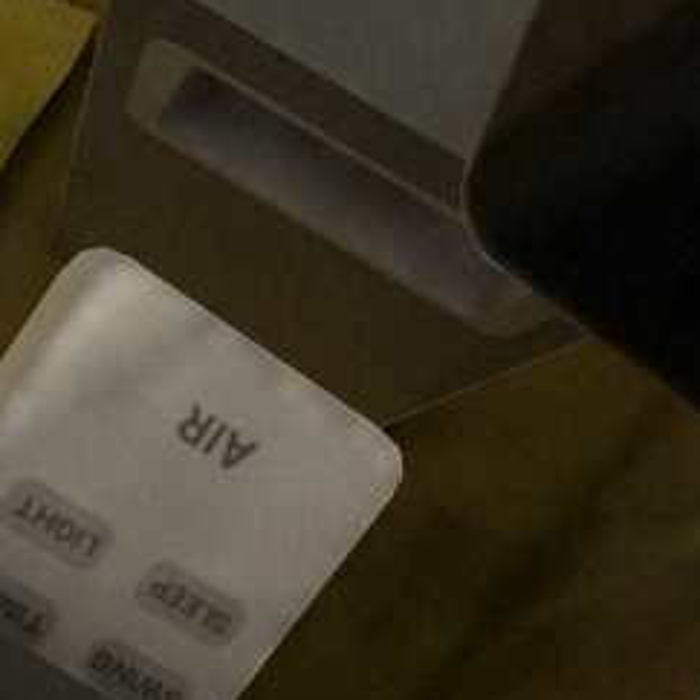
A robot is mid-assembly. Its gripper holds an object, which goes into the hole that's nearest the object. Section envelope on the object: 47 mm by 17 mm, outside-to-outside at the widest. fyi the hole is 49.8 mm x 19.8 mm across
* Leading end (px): (254, 342)
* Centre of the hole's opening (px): (338, 197)
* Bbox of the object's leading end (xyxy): [97, 235, 416, 454]
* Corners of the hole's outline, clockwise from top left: (181, 55), (554, 279), (476, 322), (152, 127)
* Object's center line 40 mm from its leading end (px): (67, 602)
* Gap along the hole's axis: 22 mm
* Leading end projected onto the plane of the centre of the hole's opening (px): (340, 197)
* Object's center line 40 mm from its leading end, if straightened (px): (83, 630)
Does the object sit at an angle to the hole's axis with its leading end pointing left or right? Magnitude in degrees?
Right, 5°
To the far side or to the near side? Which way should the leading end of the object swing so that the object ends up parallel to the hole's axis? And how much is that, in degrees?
Far side, 19°
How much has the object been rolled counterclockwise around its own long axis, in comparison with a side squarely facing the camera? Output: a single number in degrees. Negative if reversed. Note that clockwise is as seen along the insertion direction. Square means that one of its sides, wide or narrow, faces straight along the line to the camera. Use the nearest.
-21
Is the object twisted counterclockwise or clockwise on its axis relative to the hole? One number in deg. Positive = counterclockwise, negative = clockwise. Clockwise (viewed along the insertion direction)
-16
